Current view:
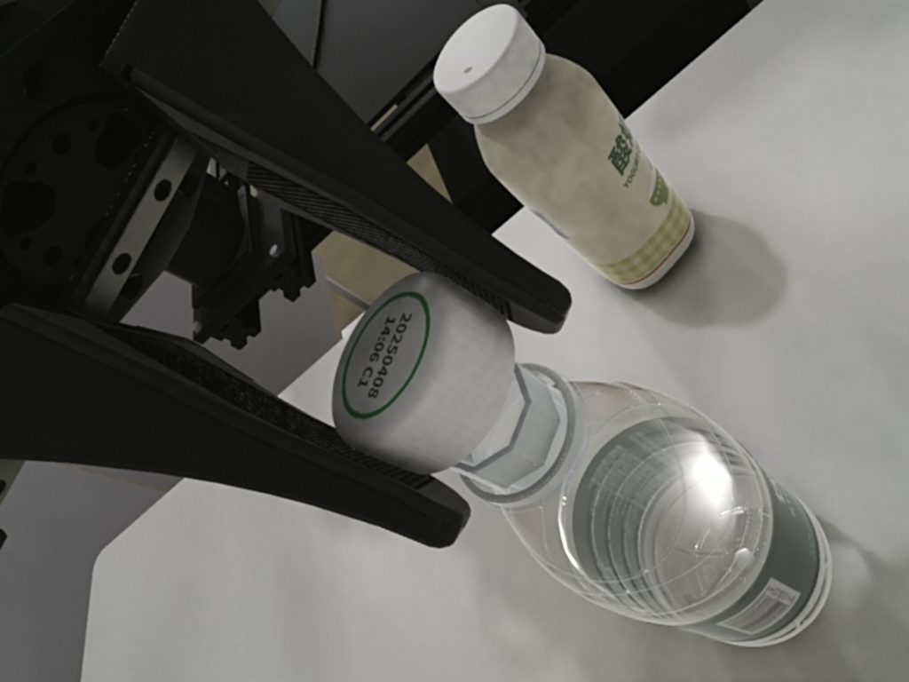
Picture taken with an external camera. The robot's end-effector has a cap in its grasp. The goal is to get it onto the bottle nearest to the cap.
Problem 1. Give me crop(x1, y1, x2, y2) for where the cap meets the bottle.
crop(310, 230, 720, 640)
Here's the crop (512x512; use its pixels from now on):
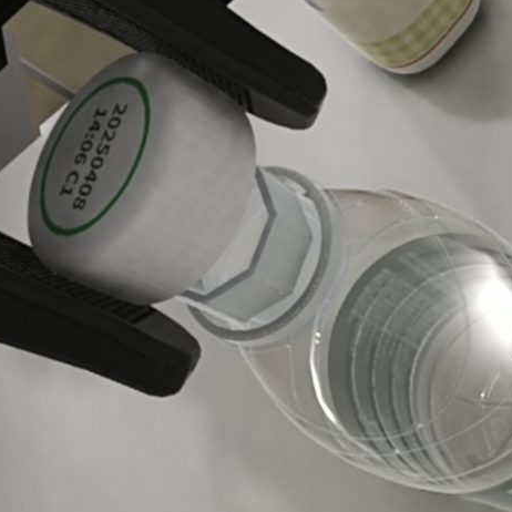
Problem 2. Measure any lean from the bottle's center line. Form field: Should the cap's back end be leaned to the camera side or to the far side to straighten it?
The back end should be leaned 9° to the camera side.
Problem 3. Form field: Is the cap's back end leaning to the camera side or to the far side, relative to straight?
The back end leans 9° to the far side.
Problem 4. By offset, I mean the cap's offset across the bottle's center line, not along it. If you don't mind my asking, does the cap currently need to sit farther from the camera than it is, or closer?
farther
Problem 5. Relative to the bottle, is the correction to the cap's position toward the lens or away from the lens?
Away from the lens
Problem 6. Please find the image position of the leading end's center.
x=173, y=195
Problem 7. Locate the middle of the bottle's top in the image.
x=206, y=225
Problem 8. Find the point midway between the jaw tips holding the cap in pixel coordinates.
x=244, y=234
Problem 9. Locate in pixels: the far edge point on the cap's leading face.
x=122, y=167
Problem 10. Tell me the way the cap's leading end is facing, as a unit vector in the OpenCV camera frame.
[0.72, 0.41, 0.55]
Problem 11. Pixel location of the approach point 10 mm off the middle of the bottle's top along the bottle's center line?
x=167, y=204
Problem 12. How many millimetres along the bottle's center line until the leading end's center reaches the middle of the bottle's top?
19.4 mm
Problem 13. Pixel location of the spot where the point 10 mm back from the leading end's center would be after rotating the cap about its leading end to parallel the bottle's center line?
x=124, y=168
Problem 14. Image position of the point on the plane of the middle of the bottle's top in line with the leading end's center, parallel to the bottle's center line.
x=253, y=240
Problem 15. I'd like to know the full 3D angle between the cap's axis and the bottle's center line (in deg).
9°
